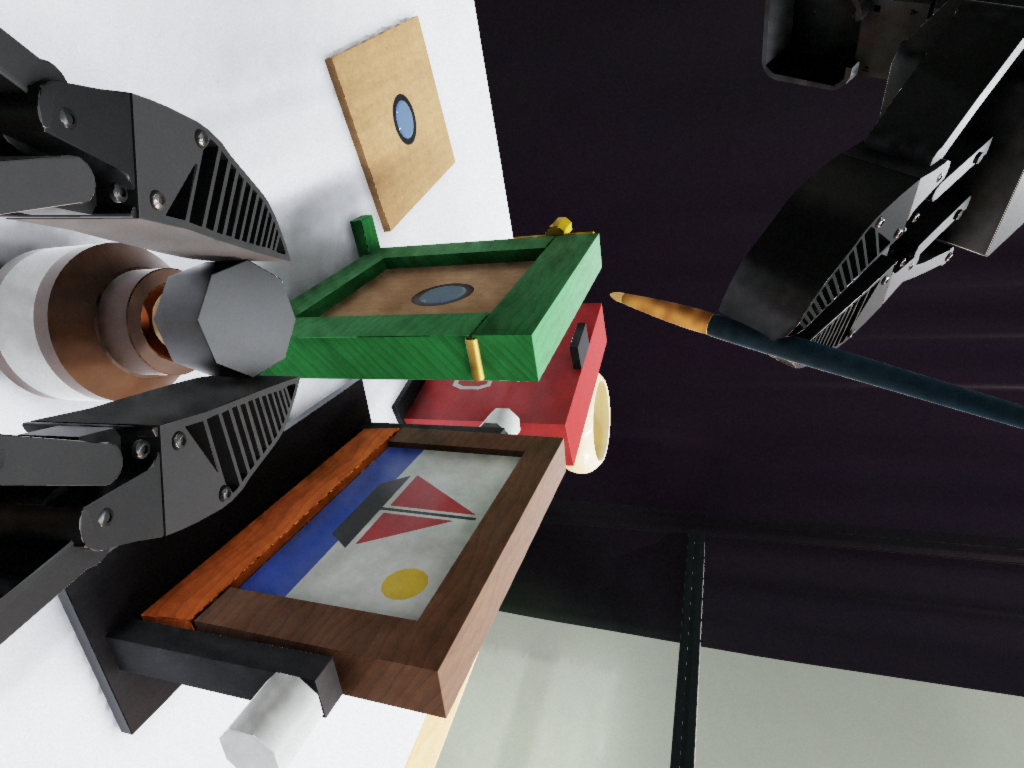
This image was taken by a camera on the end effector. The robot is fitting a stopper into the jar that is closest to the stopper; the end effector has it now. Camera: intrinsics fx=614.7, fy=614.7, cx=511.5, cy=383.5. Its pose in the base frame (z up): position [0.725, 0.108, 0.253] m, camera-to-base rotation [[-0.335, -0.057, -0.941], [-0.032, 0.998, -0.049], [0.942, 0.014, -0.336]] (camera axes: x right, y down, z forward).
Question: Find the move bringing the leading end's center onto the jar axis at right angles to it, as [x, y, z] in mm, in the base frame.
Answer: [-10.0, -1.2, 0.0]
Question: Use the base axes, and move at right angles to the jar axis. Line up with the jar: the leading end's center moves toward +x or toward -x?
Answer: -x
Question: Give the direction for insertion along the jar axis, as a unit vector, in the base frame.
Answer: [0.00, 0.00, -1.00]
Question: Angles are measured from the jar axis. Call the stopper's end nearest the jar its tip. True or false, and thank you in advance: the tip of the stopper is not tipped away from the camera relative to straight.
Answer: False
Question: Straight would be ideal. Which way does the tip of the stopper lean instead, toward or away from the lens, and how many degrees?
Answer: Away from the lens, 7.9°
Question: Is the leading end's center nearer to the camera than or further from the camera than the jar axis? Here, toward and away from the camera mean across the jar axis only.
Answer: Nearer
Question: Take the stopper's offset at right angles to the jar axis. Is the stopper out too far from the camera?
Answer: No
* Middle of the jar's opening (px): (175, 322)
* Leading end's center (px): (183, 319)
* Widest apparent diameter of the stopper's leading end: 69 px
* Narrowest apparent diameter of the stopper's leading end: 63 px
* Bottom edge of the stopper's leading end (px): (185, 353)
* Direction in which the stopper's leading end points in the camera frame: [-0.89, -0.04, 0.46]
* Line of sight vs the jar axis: 41.9°
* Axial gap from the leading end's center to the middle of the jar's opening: 1.4 cm
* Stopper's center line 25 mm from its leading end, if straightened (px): (250, 318)
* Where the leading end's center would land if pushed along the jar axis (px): (147, 320)
